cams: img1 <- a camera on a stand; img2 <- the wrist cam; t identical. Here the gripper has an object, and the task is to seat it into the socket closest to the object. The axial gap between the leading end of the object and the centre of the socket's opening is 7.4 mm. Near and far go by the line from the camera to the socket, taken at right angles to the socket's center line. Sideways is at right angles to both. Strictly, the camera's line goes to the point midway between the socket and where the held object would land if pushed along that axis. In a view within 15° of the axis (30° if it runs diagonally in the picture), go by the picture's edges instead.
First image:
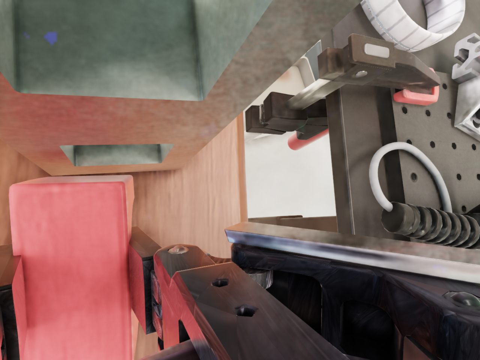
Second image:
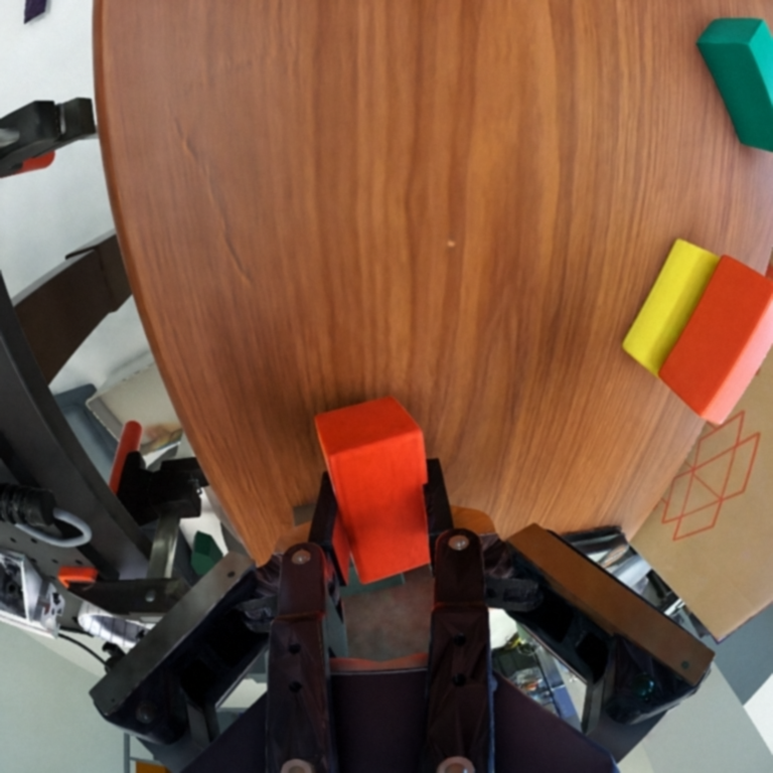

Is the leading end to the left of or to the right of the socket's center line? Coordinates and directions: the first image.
left
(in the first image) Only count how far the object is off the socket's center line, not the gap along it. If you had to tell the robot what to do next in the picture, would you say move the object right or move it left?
I'd say move it right.
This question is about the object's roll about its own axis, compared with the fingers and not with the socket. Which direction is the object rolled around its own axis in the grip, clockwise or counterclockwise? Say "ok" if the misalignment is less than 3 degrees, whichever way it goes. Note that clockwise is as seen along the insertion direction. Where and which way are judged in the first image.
counterclockwise
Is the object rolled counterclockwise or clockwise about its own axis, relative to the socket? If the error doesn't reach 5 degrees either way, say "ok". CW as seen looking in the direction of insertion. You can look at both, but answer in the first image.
counterclockwise
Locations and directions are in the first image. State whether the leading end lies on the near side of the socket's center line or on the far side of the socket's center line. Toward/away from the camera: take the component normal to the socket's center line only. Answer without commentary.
near side
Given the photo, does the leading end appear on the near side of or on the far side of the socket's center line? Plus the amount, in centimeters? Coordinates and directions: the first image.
near side, 0.19 cm
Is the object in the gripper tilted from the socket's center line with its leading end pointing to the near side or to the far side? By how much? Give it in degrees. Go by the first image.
near side, 13 degrees
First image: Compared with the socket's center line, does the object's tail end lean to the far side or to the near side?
far side
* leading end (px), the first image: (81, 177)
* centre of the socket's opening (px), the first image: (120, 156)
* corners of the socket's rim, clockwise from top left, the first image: (57, 145), (174, 143), (161, 163), (74, 166)
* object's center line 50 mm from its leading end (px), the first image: (90, 325)
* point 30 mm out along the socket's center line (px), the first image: (126, 242)
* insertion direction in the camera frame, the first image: [-0.11, -0.99, 0.11]
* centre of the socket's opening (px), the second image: (359, 559)
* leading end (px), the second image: (387, 549)
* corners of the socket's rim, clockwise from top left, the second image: (319, 535), (389, 520), (406, 583), (326, 599)
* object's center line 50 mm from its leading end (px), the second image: (368, 447)
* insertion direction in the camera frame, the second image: [0.10, 0.80, 0.59]
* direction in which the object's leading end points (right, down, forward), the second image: [0.12, 0.91, 0.40]
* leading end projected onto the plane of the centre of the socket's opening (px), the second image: (389, 557)
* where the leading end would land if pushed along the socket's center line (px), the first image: (80, 155)
